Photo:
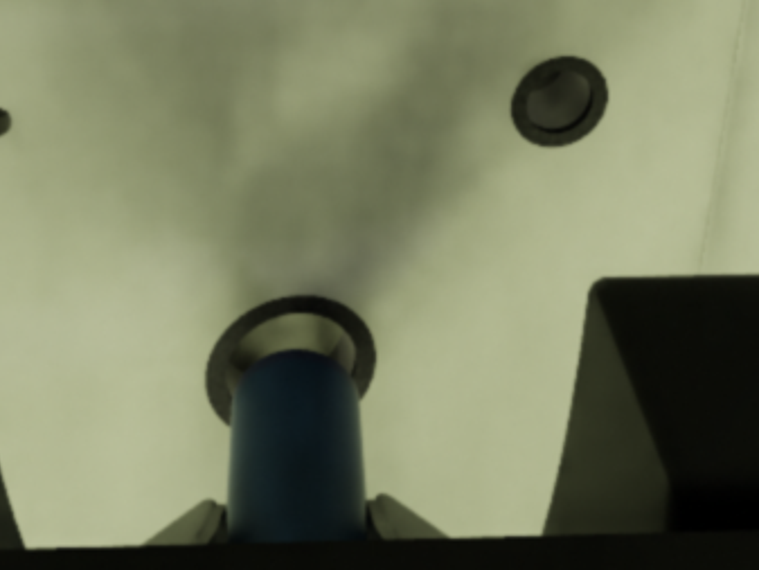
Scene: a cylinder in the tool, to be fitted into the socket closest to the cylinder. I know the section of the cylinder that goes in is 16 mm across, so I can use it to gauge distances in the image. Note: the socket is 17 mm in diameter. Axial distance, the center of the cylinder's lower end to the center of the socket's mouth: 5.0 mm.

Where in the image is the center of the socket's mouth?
(291, 370)
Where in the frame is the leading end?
(295, 402)
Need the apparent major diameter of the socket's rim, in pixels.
135
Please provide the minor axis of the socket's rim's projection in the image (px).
108
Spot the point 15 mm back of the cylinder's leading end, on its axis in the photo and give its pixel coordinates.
(296, 497)
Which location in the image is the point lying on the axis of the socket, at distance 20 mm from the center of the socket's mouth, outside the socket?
(319, 498)
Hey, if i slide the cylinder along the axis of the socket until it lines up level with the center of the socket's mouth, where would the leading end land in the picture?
(289, 372)
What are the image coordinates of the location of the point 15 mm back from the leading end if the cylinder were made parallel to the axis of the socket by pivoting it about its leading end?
(317, 501)
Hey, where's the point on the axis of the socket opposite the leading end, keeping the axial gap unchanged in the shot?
(298, 399)
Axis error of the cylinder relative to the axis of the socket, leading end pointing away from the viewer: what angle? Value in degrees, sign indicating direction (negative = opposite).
5
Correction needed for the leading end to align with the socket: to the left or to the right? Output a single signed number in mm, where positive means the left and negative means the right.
-0.3
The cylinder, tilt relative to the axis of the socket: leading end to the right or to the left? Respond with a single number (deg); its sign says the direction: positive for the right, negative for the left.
8
